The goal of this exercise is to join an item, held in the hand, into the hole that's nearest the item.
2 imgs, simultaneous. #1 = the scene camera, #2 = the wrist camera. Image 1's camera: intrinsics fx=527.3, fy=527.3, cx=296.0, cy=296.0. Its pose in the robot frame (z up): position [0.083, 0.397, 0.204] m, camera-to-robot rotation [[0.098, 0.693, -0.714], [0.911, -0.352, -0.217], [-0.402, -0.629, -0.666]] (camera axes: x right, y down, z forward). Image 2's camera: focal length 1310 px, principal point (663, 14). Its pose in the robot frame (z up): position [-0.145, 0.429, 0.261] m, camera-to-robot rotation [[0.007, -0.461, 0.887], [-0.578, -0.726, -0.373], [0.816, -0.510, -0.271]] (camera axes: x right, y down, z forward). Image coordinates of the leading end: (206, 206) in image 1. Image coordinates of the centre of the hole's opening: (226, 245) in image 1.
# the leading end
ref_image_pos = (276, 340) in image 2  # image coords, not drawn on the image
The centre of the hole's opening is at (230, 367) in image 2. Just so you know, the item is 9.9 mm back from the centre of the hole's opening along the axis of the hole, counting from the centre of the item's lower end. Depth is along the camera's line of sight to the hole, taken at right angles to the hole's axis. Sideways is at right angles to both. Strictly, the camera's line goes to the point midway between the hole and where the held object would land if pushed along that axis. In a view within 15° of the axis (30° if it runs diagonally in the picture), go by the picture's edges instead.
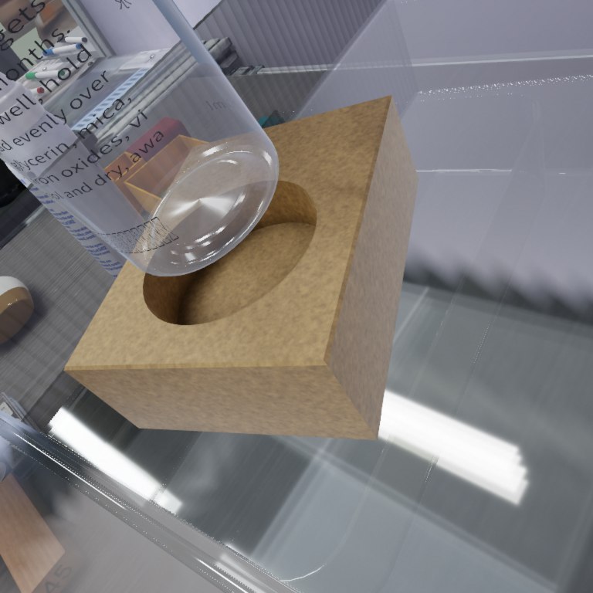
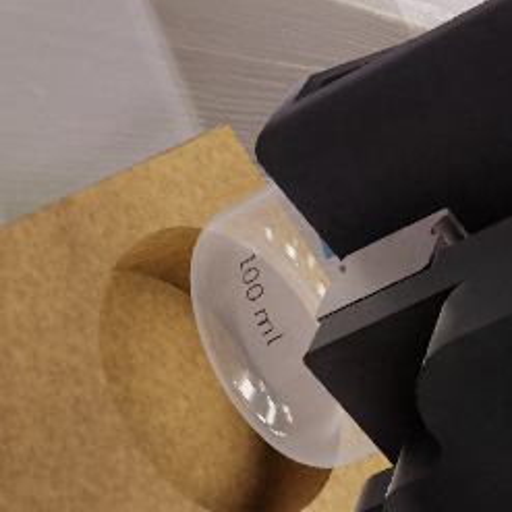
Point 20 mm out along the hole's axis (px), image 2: (339, 301)
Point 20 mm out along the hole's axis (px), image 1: (175, 174)
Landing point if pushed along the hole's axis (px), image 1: (229, 239)
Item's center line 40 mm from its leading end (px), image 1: (52, 43)
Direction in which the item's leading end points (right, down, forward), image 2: [-0.86, 0.49, 0.13]

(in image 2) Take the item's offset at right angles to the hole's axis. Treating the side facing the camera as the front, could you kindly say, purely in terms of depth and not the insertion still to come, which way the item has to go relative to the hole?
Toward the back

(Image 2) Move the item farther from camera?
Yes
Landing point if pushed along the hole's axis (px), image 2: (222, 372)

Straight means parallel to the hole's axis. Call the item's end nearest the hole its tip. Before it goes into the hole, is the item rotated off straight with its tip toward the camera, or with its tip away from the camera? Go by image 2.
It's rotated with its tip toward the camera.

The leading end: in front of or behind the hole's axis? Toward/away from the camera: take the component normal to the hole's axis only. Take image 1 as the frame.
Behind

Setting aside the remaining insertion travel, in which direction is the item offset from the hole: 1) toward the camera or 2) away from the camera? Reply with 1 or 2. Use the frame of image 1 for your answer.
2
